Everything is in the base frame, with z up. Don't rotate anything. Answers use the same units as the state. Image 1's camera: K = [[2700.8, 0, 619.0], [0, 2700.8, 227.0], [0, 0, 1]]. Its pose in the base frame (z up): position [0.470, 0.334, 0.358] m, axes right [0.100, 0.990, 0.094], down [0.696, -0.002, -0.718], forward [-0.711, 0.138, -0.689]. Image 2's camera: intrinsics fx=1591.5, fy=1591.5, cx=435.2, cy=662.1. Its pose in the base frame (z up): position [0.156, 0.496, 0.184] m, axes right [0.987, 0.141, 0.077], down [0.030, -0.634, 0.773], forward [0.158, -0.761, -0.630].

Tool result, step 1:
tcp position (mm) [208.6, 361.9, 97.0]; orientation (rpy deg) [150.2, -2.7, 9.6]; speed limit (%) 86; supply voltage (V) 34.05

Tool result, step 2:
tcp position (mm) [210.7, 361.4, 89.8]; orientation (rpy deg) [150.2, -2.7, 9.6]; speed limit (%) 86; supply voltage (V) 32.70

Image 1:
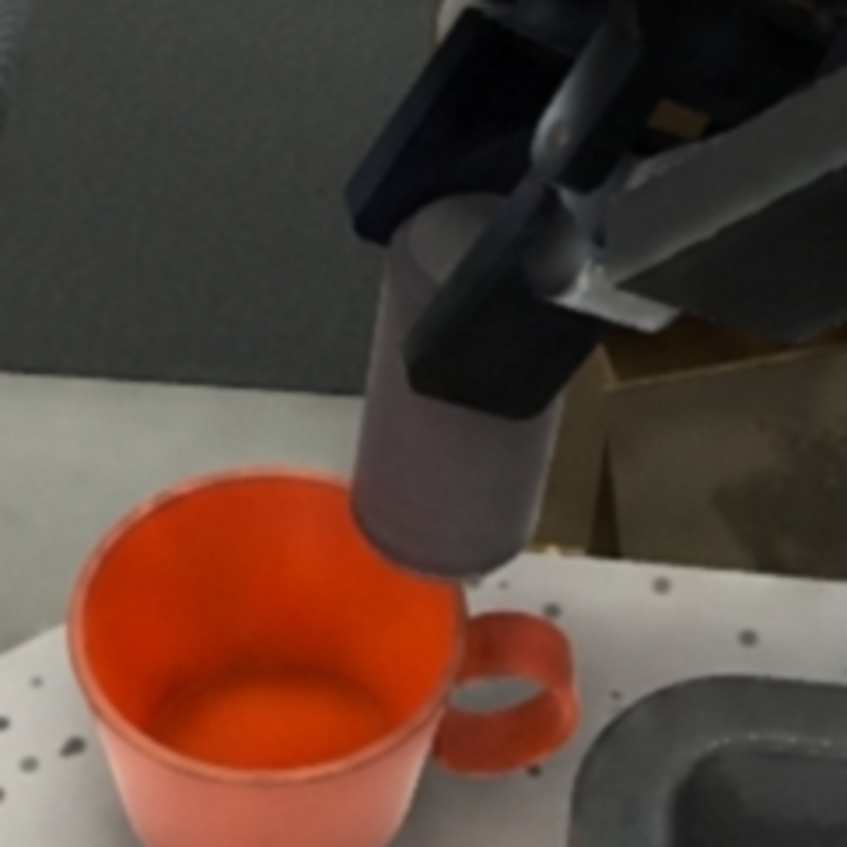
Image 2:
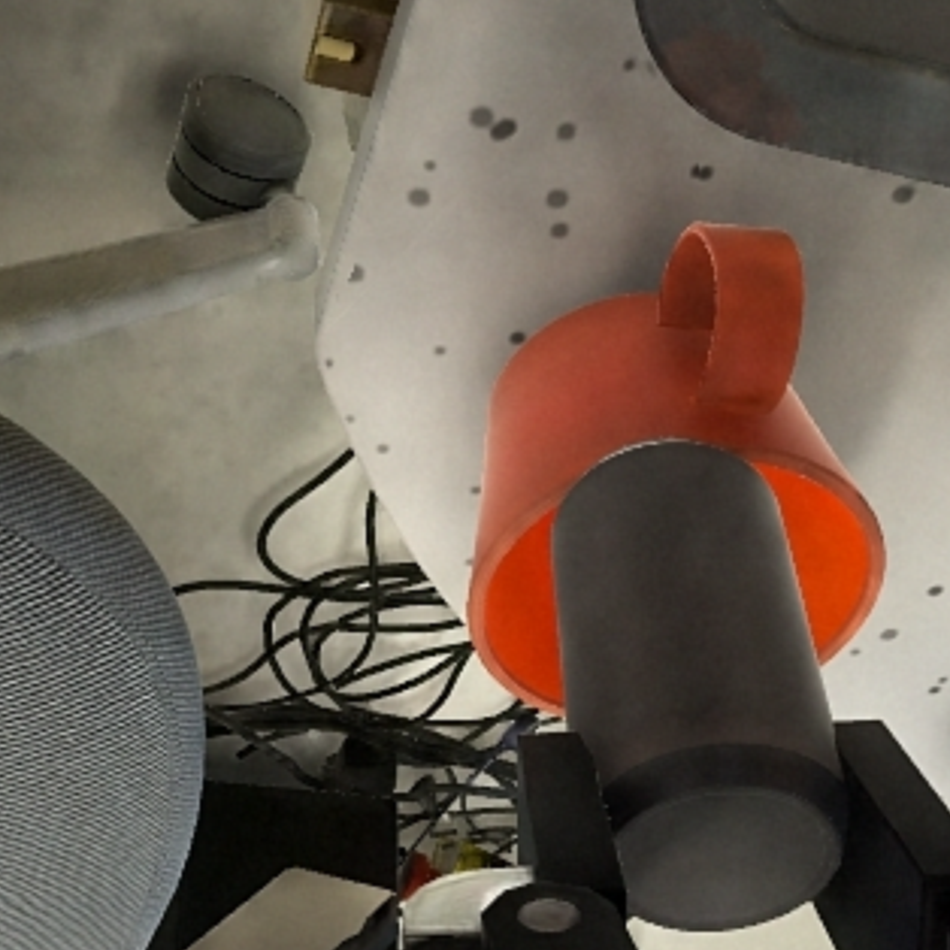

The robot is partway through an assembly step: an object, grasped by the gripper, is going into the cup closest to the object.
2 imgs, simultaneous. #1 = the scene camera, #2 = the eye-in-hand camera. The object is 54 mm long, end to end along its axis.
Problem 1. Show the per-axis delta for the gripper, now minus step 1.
[2.1, -0.5, -7.2]

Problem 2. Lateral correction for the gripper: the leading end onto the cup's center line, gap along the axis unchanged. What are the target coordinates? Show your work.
Now at [210.7, 361.4, 89.8]
Move by [10.0, -25.0, 0.0]
x: 210.7 + 10.0 = 220.7
y: 361.4 - 25.0 = 336.4
z: 89.8 + 0.0 = 89.8
Answer: [220.7, 336.4, 89.8]

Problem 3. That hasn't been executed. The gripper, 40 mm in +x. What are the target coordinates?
[250.7, 361.4, 89.8]
